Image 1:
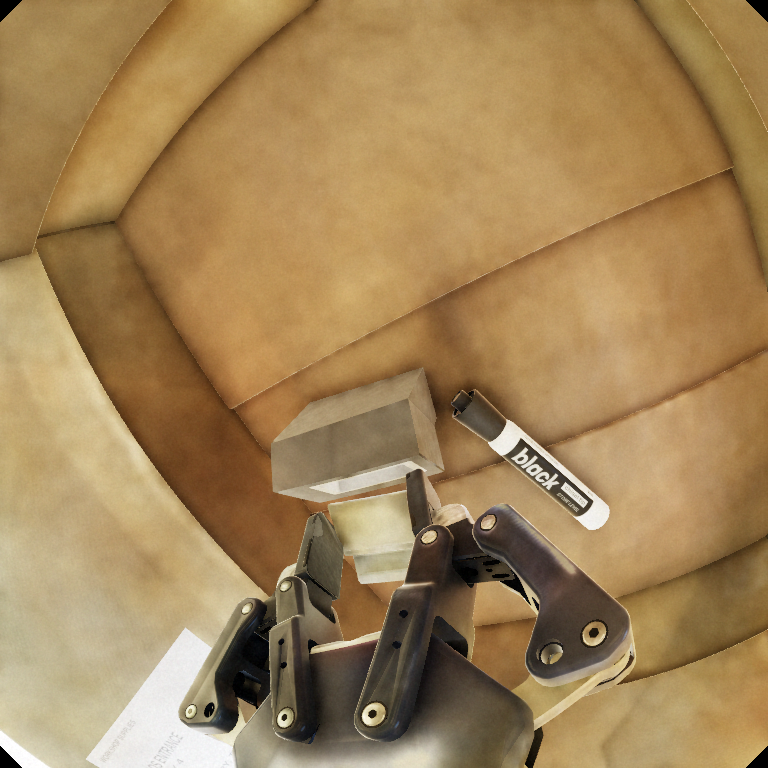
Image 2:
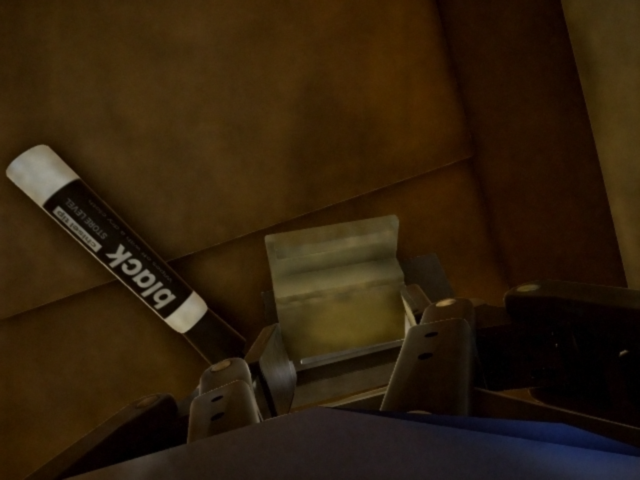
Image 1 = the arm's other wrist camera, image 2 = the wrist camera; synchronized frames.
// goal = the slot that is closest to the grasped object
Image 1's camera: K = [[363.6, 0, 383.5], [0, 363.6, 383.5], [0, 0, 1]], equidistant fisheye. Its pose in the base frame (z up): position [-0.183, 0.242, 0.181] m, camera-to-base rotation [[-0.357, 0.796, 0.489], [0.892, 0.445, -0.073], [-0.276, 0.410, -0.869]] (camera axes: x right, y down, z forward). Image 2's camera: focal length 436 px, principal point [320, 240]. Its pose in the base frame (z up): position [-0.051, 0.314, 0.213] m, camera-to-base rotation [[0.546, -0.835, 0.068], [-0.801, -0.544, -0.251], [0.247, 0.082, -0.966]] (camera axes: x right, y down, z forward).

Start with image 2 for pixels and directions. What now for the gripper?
Swing the grasped object's rear end 13° closer to the camera, pivoting on its leading end. Move the grasped object 4.1 mm right and 5.6 mm farther from the camera. Then slide it straight in.
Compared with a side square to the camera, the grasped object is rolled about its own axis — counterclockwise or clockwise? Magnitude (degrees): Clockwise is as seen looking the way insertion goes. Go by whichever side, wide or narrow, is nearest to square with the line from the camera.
Counterclockwise, 11°
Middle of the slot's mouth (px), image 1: [368, 480]
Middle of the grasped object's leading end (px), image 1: [377, 495]
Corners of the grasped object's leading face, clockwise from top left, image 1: [326, 504], [344, 500], [427, 484], [417, 488]
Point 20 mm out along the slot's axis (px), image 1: [374, 520]
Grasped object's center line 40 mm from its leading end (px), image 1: [394, 577]
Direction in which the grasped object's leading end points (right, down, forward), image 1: [-0.20, -0.94, 0.27]
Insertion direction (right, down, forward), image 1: [-0.16, -0.86, 0.48]
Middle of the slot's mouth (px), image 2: [351, 325]
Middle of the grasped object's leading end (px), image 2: [340, 329]
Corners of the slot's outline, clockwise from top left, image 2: [290, 315], [396, 290], [414, 336], [301, 364]
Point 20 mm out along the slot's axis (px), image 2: [351, 302]
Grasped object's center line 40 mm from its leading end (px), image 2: [337, 249]
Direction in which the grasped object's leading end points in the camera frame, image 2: [0.05, 0.75, 0.66]
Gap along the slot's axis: 9.3 mm
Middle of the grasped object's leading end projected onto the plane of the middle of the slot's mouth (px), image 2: [341, 339]
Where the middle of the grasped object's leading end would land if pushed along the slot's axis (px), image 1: [374, 475]
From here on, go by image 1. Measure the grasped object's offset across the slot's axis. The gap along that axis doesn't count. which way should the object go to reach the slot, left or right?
left
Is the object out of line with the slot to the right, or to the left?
right
